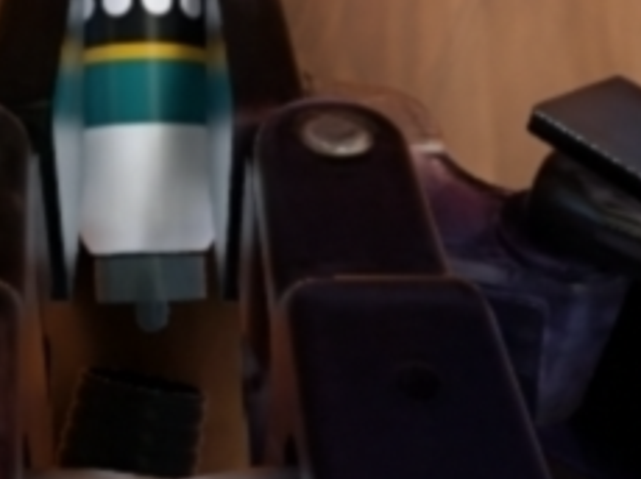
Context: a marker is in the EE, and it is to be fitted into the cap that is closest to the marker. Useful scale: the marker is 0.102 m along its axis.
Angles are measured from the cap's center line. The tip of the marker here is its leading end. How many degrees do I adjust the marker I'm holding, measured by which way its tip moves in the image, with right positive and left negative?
-14°

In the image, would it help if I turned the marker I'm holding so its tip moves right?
No

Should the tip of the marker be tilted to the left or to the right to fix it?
The tip should be tilted to the left.
